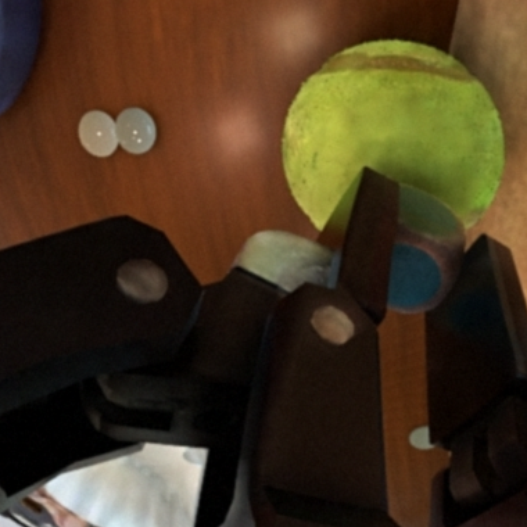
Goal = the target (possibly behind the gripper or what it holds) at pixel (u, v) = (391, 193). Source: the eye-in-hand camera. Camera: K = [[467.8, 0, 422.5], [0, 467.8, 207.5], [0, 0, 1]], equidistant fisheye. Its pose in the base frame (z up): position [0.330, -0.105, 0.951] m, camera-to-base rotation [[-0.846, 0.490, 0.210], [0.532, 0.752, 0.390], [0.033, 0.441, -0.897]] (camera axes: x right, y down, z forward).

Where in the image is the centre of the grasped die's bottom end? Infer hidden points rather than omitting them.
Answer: [406, 223]
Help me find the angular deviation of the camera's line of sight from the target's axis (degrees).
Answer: 24
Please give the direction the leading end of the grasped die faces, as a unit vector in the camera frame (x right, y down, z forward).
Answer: [-0.04, -0.45, 0.89]
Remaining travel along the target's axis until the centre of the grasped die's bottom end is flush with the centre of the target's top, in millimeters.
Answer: 5.2 mm
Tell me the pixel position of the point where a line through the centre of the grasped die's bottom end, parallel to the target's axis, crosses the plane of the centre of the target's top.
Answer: [406, 212]
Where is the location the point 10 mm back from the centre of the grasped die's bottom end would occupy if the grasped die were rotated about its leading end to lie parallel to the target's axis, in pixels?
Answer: [406, 246]
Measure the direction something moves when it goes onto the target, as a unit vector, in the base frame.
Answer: [0.00, 0.00, -1.00]
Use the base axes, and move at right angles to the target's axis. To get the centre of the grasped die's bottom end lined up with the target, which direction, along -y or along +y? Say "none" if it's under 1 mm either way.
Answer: -y
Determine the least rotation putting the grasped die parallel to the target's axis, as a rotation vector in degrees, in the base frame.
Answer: [1, 0, 0]
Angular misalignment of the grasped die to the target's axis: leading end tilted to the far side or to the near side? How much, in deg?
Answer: 0°
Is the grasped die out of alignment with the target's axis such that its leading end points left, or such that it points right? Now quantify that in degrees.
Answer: 1° left
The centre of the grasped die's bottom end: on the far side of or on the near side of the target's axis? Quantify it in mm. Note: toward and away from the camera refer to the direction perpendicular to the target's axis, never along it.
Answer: 4.9 mm to the far side
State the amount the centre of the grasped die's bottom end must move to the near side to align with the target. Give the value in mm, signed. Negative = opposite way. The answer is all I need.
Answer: 4.9
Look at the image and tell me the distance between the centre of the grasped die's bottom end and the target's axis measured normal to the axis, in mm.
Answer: 6.1
